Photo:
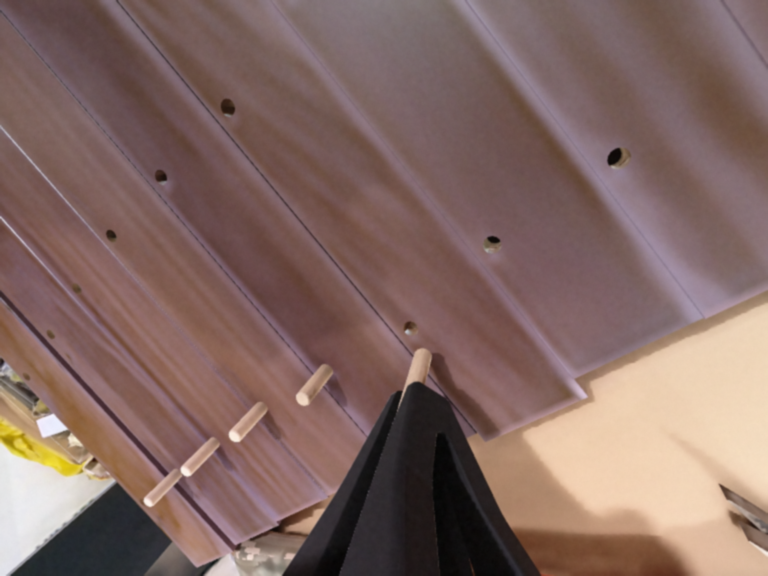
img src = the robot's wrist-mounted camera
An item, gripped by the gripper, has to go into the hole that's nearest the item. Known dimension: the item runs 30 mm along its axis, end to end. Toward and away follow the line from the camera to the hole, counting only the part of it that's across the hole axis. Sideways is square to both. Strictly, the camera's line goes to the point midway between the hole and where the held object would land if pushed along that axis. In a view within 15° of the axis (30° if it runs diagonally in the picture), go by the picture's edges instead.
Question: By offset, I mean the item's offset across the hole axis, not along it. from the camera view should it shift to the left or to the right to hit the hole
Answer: to the left
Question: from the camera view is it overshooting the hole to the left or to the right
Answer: to the right
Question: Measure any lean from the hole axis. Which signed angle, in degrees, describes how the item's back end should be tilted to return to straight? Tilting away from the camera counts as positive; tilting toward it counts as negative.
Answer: -7°
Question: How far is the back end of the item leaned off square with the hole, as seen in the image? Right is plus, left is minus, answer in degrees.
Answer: 6°
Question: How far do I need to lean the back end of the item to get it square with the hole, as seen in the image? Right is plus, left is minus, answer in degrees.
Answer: -6°
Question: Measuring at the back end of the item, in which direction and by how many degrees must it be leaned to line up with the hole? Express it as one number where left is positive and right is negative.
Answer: +6°
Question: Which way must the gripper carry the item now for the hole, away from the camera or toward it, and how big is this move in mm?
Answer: Toward the camera, 1 mm.
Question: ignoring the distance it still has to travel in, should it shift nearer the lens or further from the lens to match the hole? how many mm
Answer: nearer the lens, 1 mm
